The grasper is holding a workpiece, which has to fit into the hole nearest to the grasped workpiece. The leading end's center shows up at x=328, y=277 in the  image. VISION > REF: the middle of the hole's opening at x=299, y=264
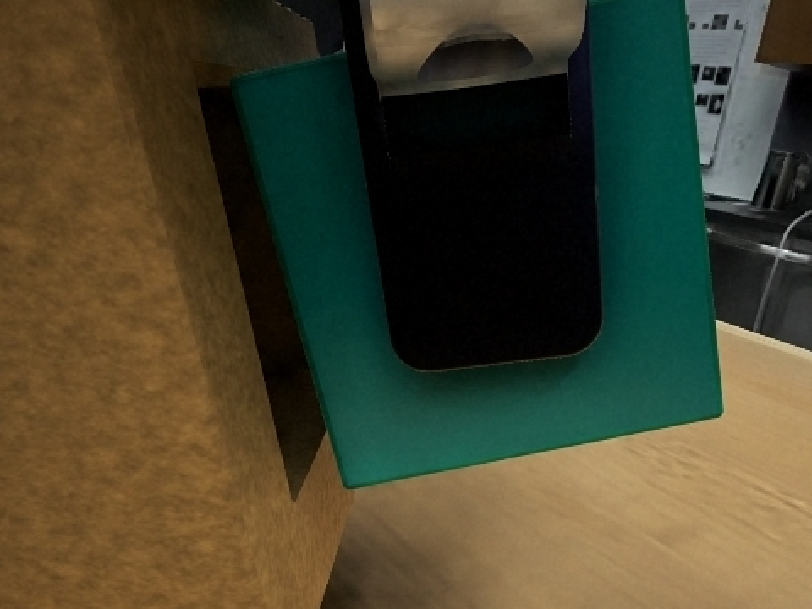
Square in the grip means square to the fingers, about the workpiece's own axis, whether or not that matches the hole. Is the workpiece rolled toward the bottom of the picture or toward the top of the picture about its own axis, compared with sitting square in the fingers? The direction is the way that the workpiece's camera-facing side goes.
Up
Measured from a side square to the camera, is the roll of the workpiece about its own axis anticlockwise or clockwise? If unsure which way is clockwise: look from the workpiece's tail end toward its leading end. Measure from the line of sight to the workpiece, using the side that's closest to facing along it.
Anticlockwise
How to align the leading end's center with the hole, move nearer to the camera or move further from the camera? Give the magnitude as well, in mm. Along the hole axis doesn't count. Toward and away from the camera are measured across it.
0.6 mm nearer
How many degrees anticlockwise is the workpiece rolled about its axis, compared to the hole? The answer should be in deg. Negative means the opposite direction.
-5.7
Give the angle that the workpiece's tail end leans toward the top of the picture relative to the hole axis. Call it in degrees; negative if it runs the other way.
6.1
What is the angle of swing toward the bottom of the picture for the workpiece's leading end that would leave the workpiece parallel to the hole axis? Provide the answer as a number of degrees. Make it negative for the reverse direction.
-6.1
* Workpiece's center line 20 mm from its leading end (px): x=471, y=247
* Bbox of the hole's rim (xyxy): [189, 55, 355, 506]
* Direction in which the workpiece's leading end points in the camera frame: [-0.98, 0.19, 0.04]
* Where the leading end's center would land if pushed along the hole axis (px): x=303, y=279
